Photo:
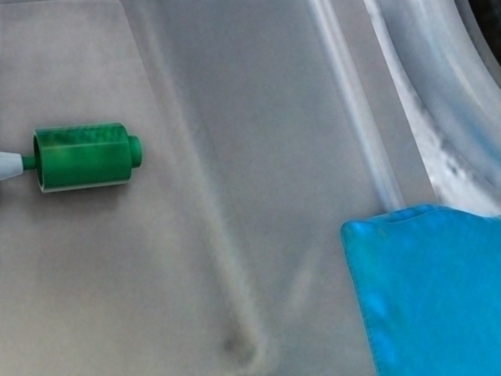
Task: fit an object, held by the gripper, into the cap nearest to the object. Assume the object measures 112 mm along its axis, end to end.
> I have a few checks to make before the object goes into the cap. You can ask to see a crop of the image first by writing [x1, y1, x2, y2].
[0, 110, 100, 210]
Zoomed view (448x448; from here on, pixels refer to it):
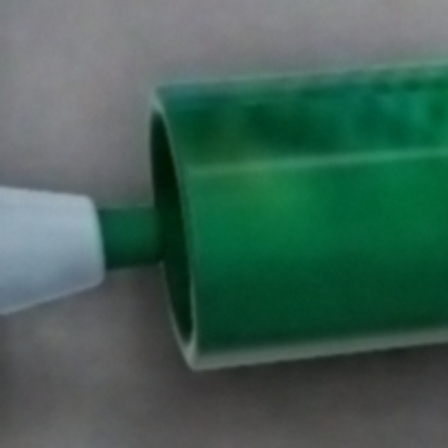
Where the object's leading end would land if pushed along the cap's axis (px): (175, 232)
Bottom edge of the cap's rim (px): (186, 345)
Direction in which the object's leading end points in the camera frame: [0.87, -0.13, 0.48]

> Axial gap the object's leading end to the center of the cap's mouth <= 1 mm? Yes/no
Yes

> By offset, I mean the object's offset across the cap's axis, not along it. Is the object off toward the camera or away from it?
toward
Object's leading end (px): (163, 233)
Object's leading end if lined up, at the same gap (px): (158, 229)
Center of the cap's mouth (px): (170, 228)
